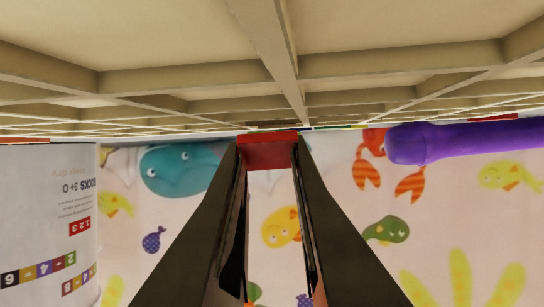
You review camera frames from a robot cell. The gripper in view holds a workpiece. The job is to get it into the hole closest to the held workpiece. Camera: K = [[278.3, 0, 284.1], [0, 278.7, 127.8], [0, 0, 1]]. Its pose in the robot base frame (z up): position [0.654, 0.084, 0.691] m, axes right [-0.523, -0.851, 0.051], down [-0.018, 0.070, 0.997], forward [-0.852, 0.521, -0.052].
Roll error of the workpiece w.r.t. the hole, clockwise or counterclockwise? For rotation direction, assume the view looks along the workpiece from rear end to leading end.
Clockwise
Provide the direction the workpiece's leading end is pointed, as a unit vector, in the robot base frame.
[-0.45, 0.29, -0.85]
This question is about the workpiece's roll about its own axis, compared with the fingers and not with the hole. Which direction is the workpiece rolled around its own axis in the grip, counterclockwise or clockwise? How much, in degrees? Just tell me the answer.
1° counterclockwise
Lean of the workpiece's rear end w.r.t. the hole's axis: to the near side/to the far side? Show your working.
If it were straight, the workpiece would be seen about 91° from end-on
It's seen about 59° from end-on
Its rear end leans 91 - 59 = 32° to the near side, so its leading end points to the far side
Answer: Near side
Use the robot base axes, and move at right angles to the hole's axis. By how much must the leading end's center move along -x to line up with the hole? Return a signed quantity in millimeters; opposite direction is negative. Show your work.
Move right ≈ -0.1 mm, along [-0.57, -0.82, 0.00]
Move to the far side ≈ -10.2 mm, along [-0.82, 0.57, 0.00]
x: -0.1 × -0.57 + -10.2 × -0.82 = 8.4 mm
Answer: -8.4
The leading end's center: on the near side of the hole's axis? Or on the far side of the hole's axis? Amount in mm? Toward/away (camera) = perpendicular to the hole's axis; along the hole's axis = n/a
Unclear from this view: somewhere between 2.0 mm to the far side and 25.0 mm to the far side. A closer look or another angle would help.
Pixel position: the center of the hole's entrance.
(268, 122)
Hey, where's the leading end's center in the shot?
(270, 147)
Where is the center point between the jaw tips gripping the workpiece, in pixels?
(270, 150)
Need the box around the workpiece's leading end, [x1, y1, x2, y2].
[236, 129, 298, 162]
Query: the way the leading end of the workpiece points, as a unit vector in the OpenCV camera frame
[-0.05, -0.82, 0.58]
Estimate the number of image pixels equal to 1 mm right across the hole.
2.4
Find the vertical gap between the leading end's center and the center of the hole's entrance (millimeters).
10.2
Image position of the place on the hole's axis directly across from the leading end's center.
(269, 147)
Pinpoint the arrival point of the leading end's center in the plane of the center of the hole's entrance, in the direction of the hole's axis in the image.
(269, 124)
